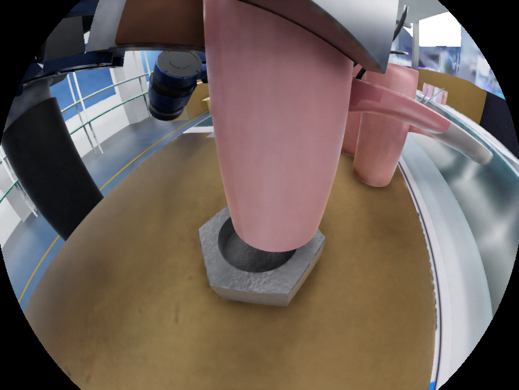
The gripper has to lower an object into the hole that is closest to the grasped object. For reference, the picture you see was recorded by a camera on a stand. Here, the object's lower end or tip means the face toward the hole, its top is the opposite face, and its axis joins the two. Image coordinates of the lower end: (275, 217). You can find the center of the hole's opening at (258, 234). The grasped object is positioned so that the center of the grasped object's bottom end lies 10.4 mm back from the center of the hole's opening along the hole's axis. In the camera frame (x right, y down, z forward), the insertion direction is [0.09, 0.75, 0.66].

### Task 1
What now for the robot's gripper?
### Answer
Swing the object's top 4 degrees left and 3 degrees towards the camera, pivoting on its lower end. Shift the object 8 mm left. Then push it straight in.
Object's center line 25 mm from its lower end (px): (278, 164)
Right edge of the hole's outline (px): (298, 230)
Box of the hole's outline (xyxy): [217, 205, 299, 272]
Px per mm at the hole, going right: 2.2
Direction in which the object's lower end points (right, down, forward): [0.02, 0.78, 0.62]
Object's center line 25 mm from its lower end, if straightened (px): (273, 166)
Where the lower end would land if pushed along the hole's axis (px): (276, 232)
